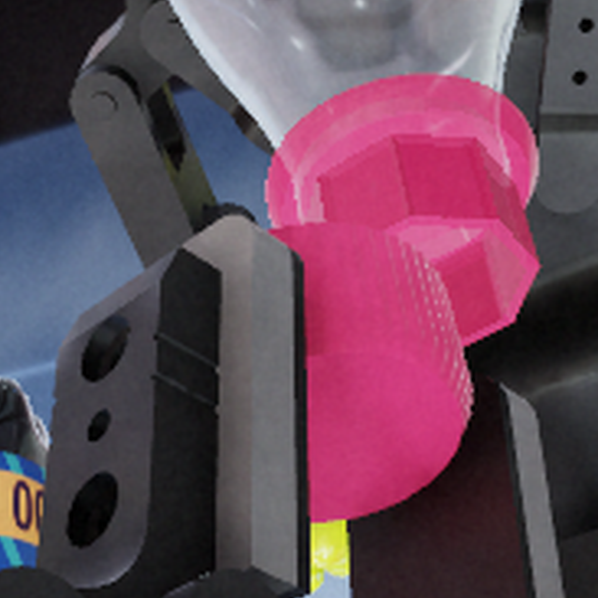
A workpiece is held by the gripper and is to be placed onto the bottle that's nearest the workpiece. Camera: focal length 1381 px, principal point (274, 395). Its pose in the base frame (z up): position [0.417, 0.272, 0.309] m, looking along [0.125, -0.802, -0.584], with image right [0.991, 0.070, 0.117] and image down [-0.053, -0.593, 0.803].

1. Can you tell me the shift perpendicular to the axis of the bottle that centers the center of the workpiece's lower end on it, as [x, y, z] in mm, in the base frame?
[13.9, -0.1, 0.0]
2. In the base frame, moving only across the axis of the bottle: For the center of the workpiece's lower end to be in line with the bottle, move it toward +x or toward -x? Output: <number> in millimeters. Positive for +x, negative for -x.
14
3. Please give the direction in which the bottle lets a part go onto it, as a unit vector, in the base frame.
[0.00, 0.00, -1.00]
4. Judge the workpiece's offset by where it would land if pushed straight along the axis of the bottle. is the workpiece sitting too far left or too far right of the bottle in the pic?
too far left
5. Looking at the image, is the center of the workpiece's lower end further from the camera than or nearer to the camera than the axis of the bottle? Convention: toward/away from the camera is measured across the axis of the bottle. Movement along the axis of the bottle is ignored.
nearer
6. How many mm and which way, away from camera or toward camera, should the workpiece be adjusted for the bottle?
4 mm away from the camera.
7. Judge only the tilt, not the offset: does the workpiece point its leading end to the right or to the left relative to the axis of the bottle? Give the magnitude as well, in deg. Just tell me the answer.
left, 1°
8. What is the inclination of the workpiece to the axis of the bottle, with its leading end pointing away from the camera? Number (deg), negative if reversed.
4
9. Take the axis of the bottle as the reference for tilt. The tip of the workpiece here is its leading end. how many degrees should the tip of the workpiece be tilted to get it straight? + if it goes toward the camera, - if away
+4°
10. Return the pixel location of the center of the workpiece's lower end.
(307, 327)
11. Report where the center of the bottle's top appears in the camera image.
(427, 292)
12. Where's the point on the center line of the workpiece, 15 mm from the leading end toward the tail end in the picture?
(326, 436)
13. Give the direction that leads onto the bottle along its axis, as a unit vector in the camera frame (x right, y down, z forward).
[-0.12, -0.80, 0.58]
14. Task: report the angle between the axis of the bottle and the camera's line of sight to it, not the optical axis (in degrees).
51°
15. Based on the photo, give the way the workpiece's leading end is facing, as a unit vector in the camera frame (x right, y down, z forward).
[-0.11, -0.76, 0.64]
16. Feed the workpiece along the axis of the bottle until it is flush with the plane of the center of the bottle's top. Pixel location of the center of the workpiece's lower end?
(302, 297)
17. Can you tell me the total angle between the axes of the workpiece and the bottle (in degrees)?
4°
